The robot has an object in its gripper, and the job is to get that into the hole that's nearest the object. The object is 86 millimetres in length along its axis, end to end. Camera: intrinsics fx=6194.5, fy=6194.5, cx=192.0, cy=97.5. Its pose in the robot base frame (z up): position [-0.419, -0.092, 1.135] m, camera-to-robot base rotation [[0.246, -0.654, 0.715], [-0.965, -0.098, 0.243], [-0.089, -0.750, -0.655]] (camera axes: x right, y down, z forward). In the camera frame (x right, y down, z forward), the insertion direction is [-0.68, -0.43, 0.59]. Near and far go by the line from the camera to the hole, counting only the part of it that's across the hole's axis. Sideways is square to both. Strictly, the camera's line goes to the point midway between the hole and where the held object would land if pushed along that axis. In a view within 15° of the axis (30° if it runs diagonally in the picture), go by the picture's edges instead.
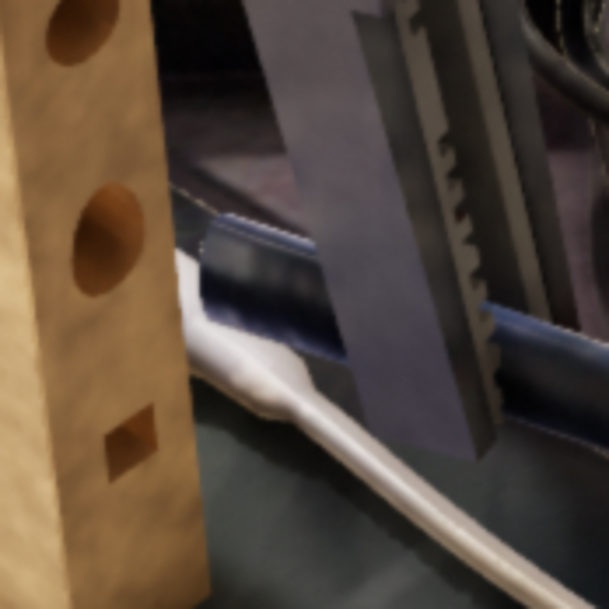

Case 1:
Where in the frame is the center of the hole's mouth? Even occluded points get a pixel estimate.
(107, 238)
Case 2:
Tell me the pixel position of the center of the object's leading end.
(215, 264)
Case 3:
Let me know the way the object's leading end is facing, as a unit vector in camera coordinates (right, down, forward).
[-0.84, -0.27, 0.47]
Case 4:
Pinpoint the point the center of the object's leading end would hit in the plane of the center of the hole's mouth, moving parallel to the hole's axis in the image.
(99, 187)
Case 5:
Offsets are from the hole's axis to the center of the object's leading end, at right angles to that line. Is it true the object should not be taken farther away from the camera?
No
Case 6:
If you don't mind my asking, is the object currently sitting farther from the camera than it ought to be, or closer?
closer
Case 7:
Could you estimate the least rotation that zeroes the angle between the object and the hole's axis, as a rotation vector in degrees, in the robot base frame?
[1, -1, -14]
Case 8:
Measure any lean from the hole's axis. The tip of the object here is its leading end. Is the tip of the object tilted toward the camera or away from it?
toward
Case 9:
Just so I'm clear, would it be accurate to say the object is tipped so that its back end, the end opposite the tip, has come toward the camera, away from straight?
No
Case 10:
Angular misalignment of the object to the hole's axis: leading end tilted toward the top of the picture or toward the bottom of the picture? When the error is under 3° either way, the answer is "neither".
Down
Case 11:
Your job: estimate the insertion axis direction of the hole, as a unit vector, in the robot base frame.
[0.54, 0.84, 0.00]
